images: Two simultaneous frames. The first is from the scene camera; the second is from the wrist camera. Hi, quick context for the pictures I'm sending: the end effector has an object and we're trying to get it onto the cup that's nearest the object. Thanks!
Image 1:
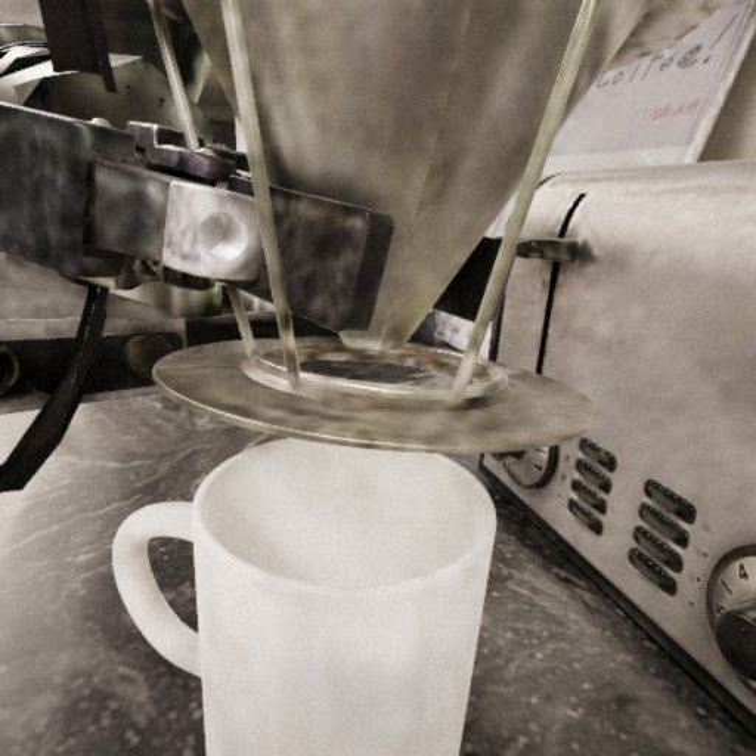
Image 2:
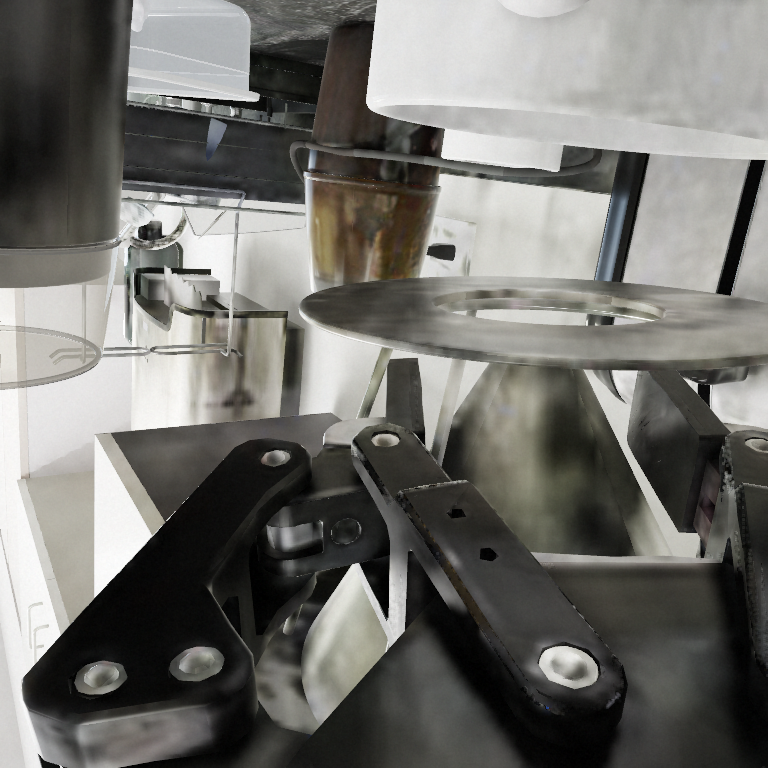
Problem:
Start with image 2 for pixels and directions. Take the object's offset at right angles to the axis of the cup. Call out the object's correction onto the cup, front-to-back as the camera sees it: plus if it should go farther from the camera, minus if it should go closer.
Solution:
-6.6 mm

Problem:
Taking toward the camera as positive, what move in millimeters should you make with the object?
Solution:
6.6 mm

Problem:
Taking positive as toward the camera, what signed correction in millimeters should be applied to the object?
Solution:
+6.6 mm

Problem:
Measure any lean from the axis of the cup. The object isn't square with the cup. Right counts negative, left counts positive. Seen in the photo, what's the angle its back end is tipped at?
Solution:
-6°

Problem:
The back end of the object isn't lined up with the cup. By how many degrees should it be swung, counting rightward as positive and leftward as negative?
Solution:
-6°
